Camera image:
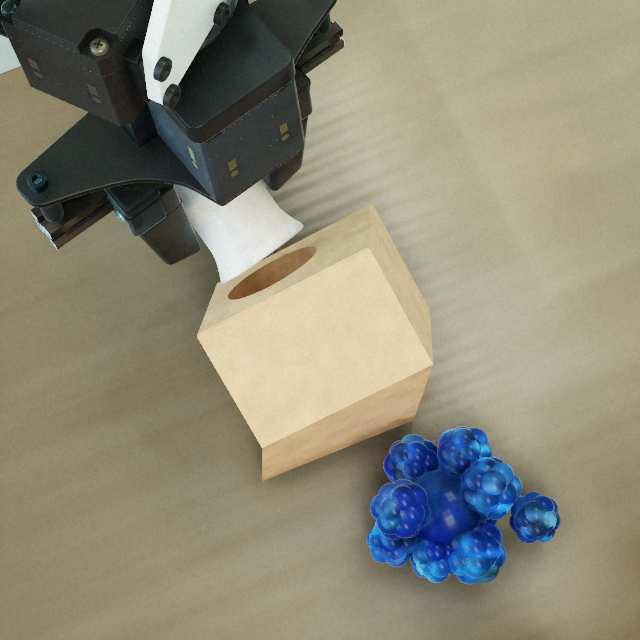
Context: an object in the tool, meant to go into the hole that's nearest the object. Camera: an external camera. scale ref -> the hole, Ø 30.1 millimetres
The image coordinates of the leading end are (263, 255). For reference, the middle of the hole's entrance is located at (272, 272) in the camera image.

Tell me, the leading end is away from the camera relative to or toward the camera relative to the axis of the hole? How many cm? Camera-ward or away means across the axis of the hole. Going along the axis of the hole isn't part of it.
away, 0.20 cm
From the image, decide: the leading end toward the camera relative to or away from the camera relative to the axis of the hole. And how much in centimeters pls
away, 0.20 cm
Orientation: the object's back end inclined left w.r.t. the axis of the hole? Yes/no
yes
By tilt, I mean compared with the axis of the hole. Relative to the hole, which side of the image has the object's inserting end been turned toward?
Right
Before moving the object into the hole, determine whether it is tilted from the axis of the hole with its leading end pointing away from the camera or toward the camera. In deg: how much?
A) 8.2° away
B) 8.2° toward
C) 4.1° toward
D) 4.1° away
B
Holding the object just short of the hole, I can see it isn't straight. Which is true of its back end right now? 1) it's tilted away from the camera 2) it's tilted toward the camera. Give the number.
1
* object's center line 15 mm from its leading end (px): (234, 214)
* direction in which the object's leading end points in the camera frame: [0.58, 0.81, 0.10]
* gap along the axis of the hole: 0.54 cm
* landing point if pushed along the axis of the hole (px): (272, 271)
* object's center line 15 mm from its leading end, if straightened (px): (238, 211)
